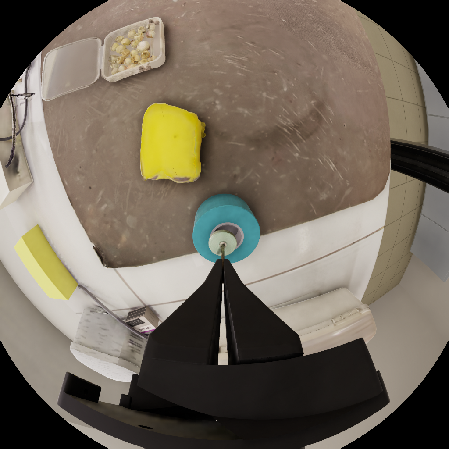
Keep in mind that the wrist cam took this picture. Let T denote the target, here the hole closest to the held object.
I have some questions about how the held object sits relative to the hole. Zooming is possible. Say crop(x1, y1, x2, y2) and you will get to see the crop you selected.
crop(170, 200, 270, 300)
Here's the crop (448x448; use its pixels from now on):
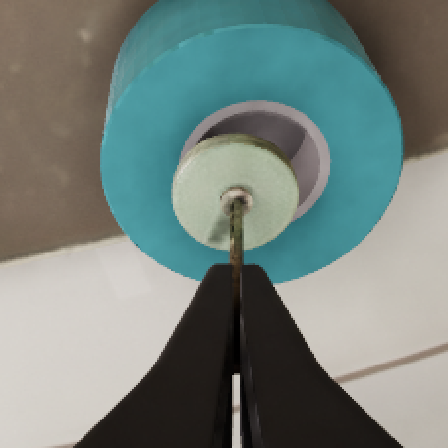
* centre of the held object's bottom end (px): (234, 186)
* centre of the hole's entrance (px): (255, 169)
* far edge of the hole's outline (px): (263, 223)
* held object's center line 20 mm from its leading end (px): (240, 249)
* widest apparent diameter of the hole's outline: 131 px
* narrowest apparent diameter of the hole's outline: 112 px
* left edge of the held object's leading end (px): (173, 196)
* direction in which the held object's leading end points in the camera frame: [-0.06, -0.42, 0.90]
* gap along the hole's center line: 5.4 mm
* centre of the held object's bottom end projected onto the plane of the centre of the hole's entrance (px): (232, 171)
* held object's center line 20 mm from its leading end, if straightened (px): (244, 251)
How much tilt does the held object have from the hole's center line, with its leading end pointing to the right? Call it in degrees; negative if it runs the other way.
1
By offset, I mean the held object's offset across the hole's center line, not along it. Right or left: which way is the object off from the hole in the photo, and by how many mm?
Left, 4.3 mm
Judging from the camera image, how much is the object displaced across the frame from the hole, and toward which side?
4.3 mm toward the left
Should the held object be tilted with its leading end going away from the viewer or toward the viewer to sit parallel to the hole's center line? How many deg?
toward, 2°
